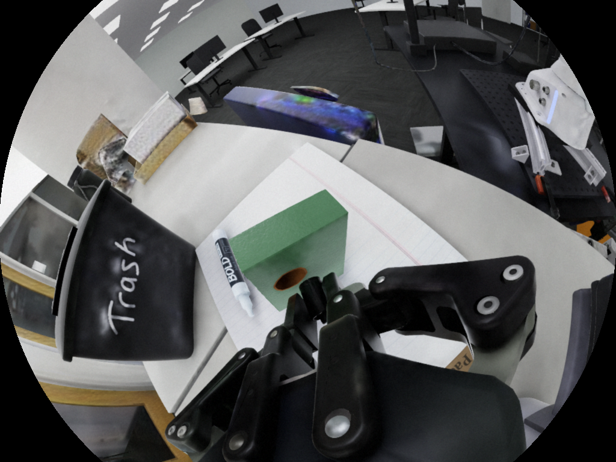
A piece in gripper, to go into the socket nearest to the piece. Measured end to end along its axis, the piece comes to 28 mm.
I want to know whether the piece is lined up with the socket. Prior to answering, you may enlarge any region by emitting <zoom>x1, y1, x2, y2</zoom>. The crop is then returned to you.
<zoom>250, 220, 360, 330</zoom>
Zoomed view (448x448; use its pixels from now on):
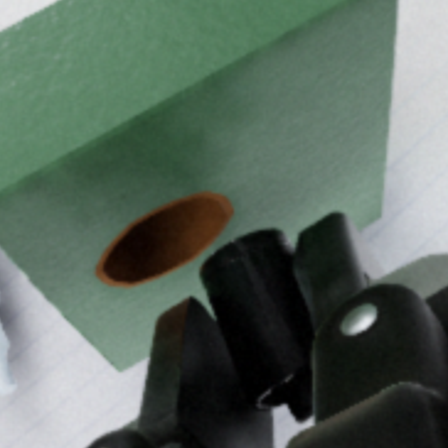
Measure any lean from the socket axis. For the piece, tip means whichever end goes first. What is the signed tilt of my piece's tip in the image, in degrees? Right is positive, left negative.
5°
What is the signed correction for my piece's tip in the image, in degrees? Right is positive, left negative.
-5°
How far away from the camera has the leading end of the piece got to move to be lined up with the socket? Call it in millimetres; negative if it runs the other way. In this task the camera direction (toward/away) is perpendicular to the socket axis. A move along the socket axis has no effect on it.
0.1
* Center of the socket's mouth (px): (165, 242)
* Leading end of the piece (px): (242, 254)
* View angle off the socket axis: 66°
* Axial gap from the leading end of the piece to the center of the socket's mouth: 8.7 mm
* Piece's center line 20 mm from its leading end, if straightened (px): (312, 359)
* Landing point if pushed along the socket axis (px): (214, 212)
